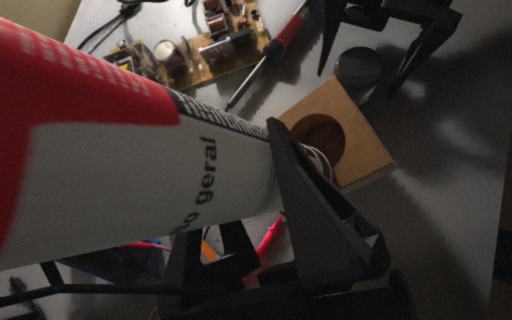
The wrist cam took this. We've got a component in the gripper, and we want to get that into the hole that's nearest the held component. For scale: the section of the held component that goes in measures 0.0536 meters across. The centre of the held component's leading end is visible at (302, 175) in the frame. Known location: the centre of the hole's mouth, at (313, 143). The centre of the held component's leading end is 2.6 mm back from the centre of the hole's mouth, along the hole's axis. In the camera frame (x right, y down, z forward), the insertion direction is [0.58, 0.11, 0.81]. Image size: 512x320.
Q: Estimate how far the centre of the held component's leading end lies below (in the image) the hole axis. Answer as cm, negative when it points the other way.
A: +3.03
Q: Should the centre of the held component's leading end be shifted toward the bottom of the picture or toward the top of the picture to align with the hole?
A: Up
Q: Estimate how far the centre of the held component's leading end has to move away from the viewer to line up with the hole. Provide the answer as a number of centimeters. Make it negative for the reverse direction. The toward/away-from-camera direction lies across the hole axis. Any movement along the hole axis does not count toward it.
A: -0.10
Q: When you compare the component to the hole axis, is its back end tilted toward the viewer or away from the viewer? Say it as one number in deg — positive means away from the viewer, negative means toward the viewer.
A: -4
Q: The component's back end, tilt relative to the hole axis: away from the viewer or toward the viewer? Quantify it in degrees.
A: Toward, 4°
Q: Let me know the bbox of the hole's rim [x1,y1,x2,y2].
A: [285, 113, 345, 174]
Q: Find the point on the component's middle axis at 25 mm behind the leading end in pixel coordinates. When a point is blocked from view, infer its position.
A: (290, 174)
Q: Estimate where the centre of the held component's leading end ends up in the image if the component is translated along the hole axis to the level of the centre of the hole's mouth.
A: (303, 176)
